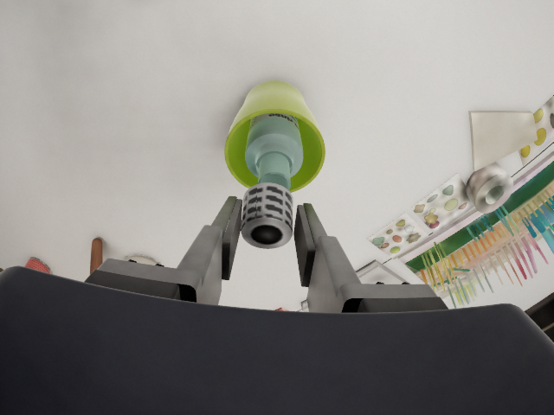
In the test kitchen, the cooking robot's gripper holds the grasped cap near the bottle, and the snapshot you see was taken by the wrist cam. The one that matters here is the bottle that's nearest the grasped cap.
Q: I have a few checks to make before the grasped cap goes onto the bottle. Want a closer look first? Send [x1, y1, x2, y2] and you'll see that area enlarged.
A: [210, 140, 340, 270]
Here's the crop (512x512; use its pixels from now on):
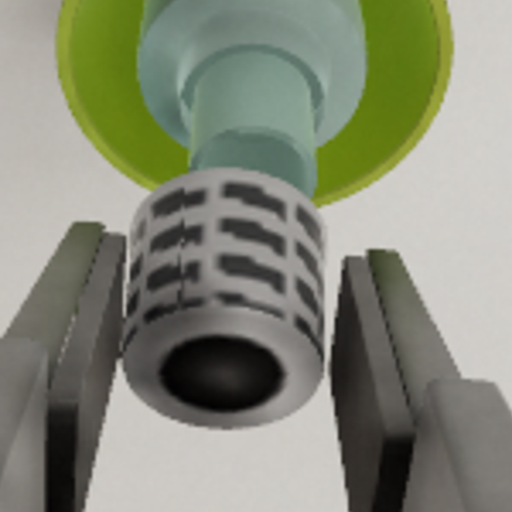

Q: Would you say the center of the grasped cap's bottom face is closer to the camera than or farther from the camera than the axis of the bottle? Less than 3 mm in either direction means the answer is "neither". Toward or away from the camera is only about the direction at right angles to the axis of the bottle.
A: Closer

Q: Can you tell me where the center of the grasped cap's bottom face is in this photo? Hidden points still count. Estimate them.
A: [228, 242]

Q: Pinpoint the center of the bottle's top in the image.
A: [252, 179]

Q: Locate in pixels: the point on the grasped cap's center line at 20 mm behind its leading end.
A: [222, 355]

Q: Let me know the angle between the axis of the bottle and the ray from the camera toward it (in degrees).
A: 37.5 degrees

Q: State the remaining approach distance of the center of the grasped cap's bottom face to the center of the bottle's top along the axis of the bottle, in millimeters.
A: 20.9 mm

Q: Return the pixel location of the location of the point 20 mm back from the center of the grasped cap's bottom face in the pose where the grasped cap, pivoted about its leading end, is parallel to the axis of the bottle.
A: [225, 347]

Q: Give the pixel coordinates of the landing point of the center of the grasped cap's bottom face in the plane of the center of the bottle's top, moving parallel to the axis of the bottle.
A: [231, 152]

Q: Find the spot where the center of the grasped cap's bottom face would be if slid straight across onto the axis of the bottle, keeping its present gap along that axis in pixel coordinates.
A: [252, 269]

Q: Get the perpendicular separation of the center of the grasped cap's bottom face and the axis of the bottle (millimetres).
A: 6.0 mm
